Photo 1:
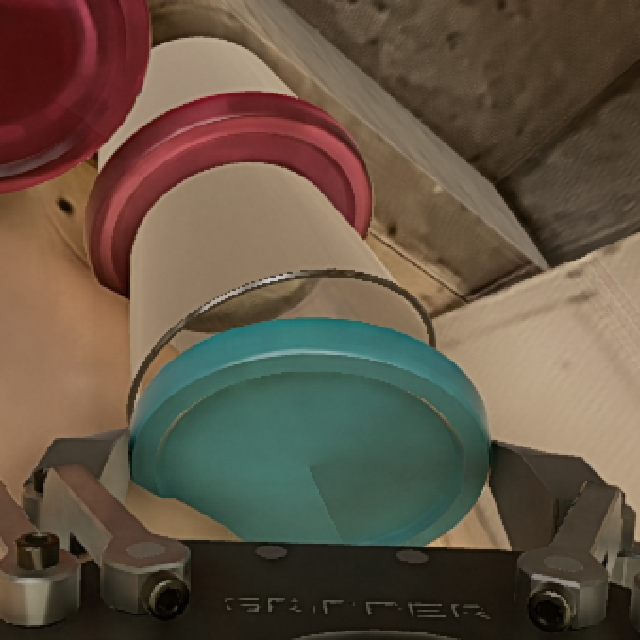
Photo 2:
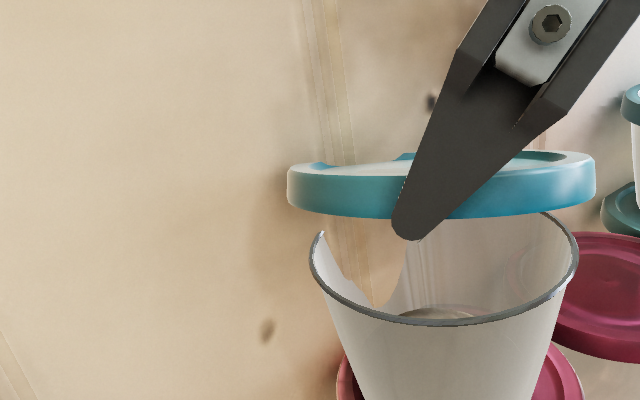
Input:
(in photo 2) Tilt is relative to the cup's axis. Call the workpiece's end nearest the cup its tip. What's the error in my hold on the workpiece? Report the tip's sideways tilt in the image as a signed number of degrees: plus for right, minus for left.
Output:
-2°
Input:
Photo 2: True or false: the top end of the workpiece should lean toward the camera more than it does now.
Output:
True
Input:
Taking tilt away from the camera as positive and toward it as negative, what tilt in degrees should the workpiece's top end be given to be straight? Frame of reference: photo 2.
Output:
-16°
